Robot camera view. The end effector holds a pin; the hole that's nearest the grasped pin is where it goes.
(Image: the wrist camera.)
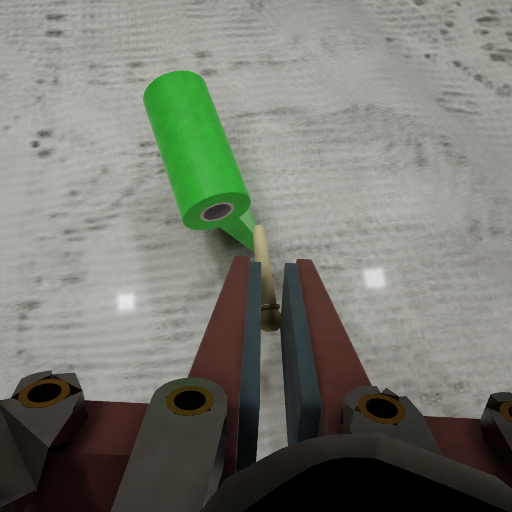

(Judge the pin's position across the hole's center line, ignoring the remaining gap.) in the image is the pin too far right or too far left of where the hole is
too far right

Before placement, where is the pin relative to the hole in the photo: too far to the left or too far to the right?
It's too far to the right.

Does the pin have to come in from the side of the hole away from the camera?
Yes

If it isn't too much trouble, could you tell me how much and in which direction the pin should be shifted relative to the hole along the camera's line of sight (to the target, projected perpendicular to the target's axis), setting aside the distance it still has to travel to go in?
4.5 mm toward the camera

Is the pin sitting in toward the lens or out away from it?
out

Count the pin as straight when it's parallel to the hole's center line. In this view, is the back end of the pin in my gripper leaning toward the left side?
Yes

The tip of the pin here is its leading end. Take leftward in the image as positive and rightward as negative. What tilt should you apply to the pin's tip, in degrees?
13°

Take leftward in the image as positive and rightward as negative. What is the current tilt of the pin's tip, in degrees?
-13°

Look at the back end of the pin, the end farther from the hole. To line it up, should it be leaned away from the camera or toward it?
Toward it
